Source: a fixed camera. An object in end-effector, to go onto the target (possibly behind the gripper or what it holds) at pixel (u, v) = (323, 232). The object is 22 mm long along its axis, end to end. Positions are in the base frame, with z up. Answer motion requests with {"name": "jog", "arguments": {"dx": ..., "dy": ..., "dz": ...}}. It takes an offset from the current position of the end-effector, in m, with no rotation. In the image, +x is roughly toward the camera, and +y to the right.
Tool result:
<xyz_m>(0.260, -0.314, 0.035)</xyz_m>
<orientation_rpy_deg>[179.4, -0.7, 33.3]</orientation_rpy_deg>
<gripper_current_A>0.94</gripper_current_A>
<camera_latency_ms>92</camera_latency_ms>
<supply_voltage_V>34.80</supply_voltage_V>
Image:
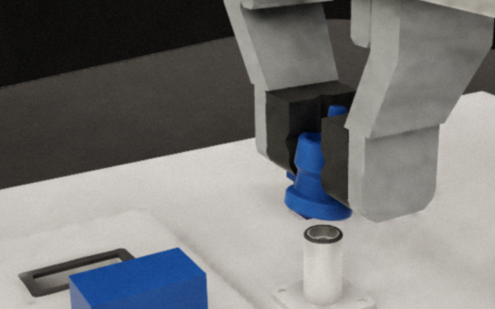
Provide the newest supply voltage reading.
34.80 V
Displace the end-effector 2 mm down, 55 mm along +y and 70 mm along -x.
{"name": "jog", "arguments": {"dx": -0.070, "dy": 0.055, "dz": -0.002}}
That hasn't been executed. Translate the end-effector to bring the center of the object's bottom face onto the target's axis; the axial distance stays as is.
{"name": "jog", "arguments": {"dx": -0.001, "dy": 0.001, "dz": 0.000}}
